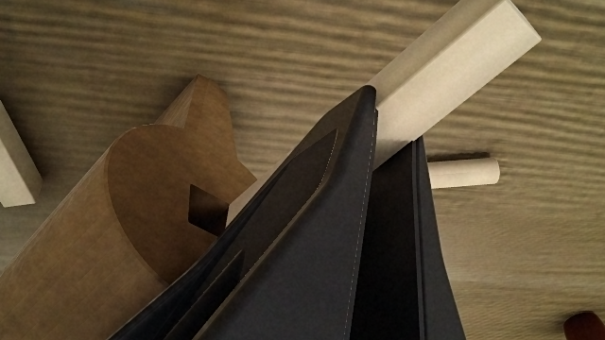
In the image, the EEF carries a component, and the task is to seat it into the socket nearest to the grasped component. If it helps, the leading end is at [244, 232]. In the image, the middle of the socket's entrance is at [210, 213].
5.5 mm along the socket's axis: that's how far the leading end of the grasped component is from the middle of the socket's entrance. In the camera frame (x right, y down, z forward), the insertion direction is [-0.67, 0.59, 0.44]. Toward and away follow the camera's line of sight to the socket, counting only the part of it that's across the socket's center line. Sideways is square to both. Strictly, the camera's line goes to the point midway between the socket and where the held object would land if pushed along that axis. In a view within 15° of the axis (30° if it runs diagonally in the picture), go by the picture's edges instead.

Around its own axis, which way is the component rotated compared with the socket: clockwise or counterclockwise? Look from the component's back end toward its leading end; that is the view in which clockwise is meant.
Clockwise

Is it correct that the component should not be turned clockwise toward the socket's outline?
Yes

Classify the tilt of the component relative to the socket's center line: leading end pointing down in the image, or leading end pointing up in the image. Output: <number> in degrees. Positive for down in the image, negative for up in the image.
-0.6
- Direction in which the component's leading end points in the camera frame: [-0.68, 0.58, 0.43]
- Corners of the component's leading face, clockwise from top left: [228, 204], [264, 228], [261, 262], [223, 237]
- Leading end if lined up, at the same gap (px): [226, 199]

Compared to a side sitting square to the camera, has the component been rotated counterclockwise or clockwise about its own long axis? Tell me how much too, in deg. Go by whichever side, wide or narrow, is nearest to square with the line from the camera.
27.8° counterclockwise
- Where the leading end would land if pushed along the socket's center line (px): [228, 246]
